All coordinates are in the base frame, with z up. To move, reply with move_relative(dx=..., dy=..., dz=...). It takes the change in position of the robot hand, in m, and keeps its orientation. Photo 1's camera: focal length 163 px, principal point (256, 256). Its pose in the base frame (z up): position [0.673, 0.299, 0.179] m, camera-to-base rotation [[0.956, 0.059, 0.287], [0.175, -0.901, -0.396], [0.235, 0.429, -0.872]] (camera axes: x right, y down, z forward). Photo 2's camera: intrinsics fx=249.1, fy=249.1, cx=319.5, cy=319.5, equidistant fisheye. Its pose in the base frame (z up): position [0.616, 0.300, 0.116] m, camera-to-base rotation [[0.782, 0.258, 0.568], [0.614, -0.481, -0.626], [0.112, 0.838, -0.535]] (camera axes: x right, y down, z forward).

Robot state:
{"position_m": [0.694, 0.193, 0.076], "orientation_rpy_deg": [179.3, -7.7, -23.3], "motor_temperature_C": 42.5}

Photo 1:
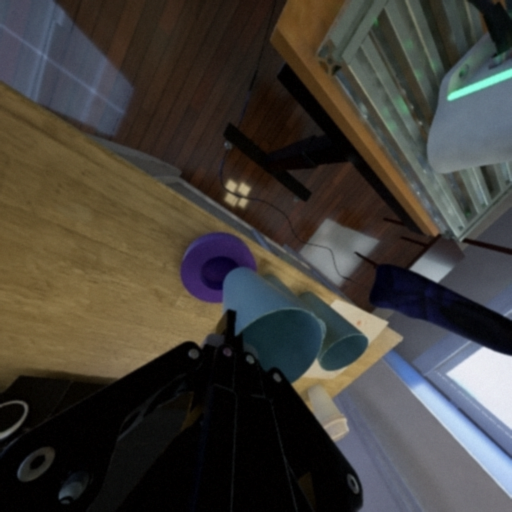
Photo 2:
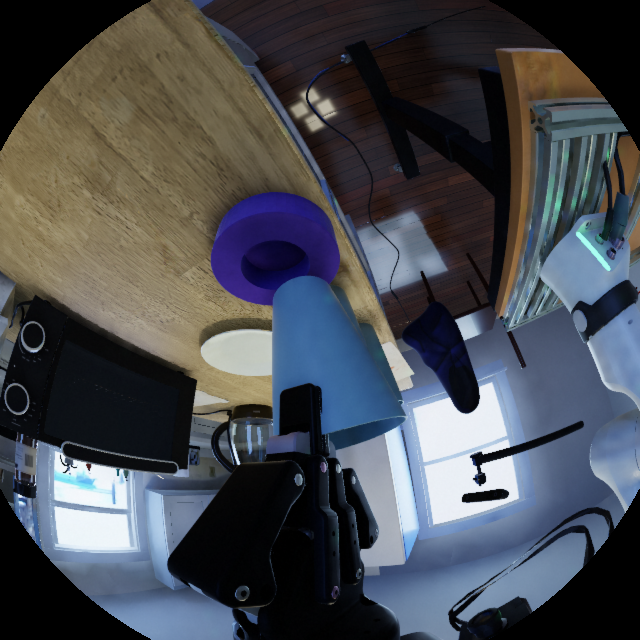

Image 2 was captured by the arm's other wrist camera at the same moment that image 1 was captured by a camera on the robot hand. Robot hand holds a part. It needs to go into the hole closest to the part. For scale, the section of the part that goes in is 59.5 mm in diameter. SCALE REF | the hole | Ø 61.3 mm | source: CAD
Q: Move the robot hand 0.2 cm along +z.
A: move_relative(dx=0.000, dy=0.000, dz=0.002)

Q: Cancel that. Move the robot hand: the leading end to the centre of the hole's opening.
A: move_relative(dx=-0.029, dy=0.003, dz=-0.020)
